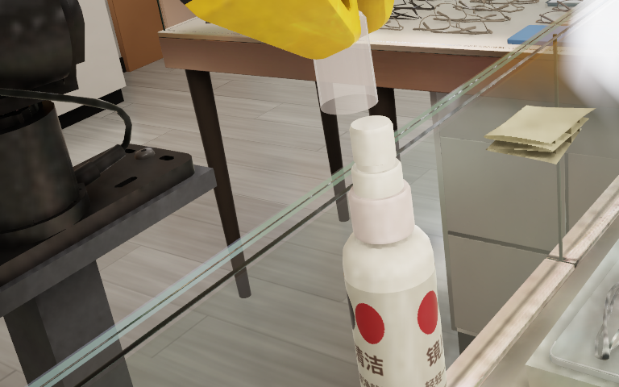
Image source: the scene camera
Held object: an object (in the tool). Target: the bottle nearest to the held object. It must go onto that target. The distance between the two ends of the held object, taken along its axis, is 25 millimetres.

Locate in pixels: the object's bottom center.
(349, 104)
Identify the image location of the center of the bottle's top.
(370, 122)
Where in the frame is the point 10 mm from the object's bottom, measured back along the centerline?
(344, 70)
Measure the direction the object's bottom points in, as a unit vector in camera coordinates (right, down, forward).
[0.16, 0.90, 0.41]
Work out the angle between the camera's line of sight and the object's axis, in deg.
71°
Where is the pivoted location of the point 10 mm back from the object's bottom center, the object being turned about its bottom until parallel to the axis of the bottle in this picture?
(344, 70)
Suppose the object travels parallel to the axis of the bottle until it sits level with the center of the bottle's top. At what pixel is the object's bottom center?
(353, 131)
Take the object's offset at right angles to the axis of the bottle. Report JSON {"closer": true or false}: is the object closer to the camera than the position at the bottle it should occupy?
{"closer": true}
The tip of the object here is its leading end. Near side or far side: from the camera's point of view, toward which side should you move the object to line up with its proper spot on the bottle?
Far side
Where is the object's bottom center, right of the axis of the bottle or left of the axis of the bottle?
Left
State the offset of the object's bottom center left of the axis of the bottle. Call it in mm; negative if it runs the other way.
5.3
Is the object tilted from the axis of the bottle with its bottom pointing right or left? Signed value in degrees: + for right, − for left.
1
